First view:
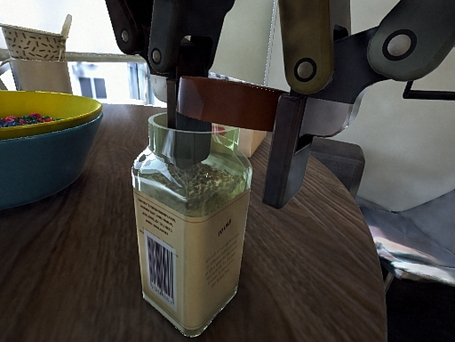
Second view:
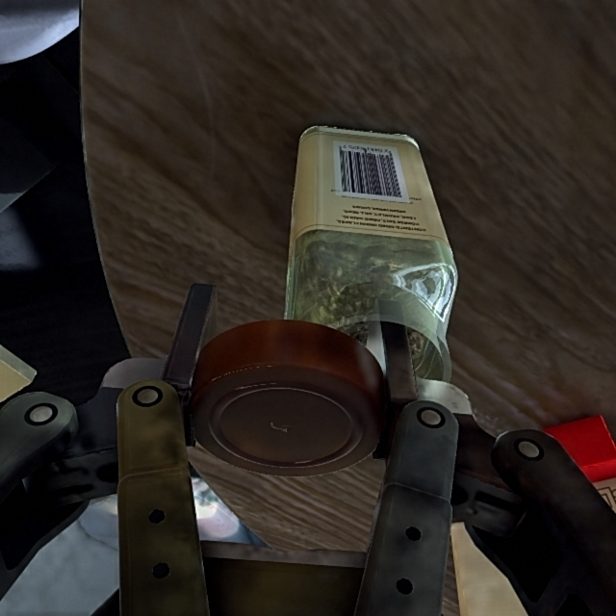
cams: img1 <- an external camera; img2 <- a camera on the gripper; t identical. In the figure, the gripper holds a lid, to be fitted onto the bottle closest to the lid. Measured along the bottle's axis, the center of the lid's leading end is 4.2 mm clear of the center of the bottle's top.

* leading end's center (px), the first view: (235, 119)
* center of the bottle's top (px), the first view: (195, 120)
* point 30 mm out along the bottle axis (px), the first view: (197, 40)
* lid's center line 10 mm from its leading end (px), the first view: (240, 91)
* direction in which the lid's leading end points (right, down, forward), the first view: [-0.15, 0.94, 0.30]
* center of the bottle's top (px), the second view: (371, 376)
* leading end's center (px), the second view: (288, 384)
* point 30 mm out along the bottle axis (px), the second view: (381, 480)
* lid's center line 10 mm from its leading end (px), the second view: (286, 420)
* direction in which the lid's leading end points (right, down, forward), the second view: [0.03, -0.72, 0.70]
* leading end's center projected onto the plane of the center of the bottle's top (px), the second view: (289, 371)
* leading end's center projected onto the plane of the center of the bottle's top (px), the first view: (234, 130)
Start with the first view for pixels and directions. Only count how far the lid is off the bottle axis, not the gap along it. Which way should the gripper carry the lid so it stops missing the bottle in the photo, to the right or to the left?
It should carry it to the left.
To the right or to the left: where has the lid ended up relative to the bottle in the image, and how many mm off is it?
To the right, 16.1 mm
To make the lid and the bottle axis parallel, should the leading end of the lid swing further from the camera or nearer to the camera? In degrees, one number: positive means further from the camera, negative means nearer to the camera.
6.1
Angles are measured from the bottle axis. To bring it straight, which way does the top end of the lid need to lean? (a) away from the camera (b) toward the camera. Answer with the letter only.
b
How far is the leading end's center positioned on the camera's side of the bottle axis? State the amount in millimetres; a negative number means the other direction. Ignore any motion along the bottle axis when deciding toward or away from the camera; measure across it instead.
11.6
